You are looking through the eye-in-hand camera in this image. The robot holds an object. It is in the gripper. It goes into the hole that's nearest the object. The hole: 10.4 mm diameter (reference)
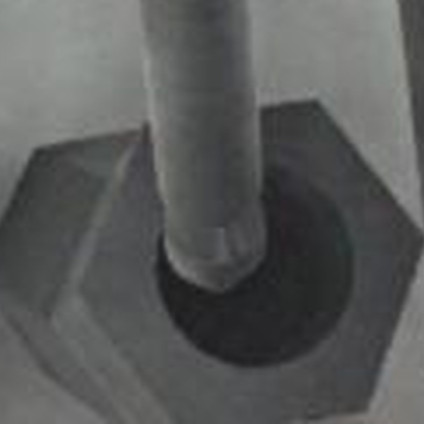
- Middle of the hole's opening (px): (255, 264)
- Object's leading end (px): (218, 273)
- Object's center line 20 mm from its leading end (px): (200, 65)
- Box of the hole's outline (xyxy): [155, 163, 354, 368]
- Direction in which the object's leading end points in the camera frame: [0.02, 0.65, 0.76]
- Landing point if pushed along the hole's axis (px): (214, 276)
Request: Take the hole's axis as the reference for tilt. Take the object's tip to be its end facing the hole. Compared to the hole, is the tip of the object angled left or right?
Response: Right.
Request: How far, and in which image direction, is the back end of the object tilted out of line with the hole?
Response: 8.5° to the left
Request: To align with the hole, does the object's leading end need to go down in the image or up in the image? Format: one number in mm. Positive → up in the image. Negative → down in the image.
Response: 0.6
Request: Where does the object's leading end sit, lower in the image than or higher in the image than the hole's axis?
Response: Lower
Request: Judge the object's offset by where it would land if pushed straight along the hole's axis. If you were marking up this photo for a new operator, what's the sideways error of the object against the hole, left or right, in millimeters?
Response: Left, 2.2 mm
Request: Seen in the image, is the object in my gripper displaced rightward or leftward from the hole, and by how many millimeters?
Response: Leftward, 2.2 mm
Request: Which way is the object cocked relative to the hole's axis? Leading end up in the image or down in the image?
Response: Down
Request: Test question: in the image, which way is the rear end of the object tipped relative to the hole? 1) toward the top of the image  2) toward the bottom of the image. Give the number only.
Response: 1
